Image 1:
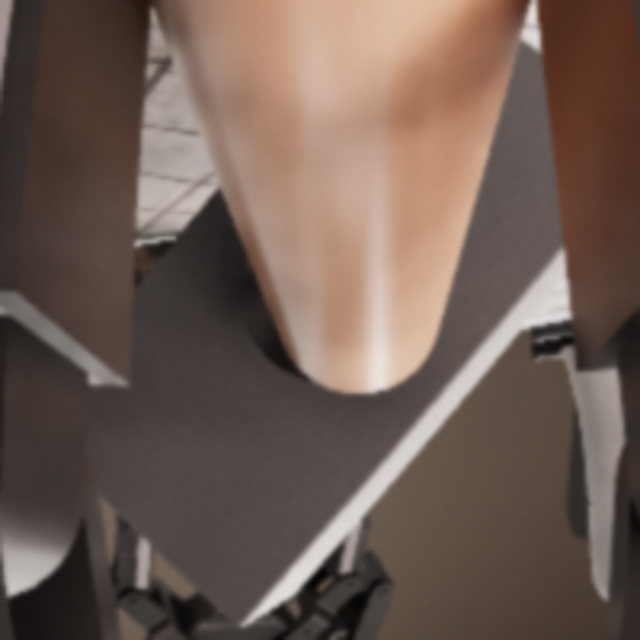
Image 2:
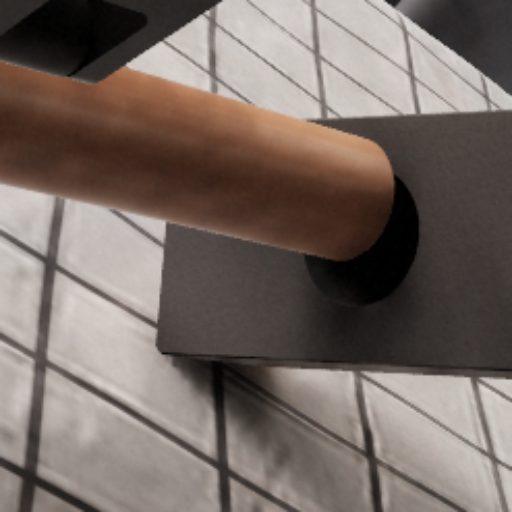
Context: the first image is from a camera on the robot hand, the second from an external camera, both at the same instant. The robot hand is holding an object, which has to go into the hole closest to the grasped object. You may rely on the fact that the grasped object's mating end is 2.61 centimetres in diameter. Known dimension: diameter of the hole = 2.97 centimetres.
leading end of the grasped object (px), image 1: (358, 314)
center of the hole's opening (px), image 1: (327, 292)
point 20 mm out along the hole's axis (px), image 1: (300, 274)
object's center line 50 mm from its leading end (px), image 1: (355, 222)
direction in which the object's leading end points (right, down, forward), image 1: [-0.05, 0.33, 0.94]
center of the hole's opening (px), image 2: (359, 235)
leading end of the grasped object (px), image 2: (351, 199)
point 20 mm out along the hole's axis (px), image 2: (302, 222)
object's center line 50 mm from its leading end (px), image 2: (162, 149)
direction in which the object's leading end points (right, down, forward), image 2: [0.69, 0.16, 0.71]
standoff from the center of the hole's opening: 3.0 mm
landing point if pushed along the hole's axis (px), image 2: (360, 202)
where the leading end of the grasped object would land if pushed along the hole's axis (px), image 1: (361, 316)

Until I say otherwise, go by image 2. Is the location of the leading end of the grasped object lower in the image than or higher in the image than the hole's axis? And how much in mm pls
higher, 6.8 mm

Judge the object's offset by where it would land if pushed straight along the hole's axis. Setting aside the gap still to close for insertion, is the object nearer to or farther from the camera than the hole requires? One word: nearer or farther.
farther

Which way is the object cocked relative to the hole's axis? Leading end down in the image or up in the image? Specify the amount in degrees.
down, 1°

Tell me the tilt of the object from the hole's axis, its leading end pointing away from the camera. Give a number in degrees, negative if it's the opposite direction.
-11

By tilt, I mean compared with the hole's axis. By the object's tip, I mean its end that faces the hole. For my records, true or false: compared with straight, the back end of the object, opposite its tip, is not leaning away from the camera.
False

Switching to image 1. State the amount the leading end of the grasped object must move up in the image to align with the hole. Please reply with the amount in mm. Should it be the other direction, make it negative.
4.1

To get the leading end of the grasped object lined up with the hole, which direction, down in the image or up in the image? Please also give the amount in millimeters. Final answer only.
up, 4.1 mm
